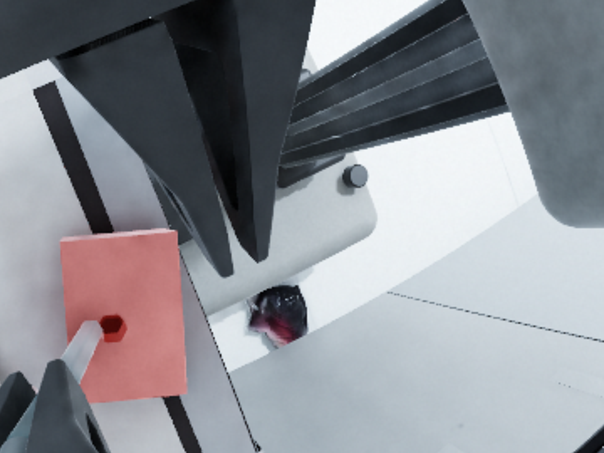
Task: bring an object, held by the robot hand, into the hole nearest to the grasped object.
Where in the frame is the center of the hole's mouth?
(112, 328)
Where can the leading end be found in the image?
(91, 330)
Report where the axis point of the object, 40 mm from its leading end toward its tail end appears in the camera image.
(76, 357)
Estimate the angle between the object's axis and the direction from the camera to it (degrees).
14 deg
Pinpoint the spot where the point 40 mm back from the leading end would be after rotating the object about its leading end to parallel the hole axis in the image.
(93, 356)
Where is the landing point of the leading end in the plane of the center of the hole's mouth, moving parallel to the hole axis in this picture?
(91, 328)
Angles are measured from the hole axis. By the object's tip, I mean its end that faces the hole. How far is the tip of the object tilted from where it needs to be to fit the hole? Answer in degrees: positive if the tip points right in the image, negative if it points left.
+7°
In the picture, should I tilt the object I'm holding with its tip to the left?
Yes
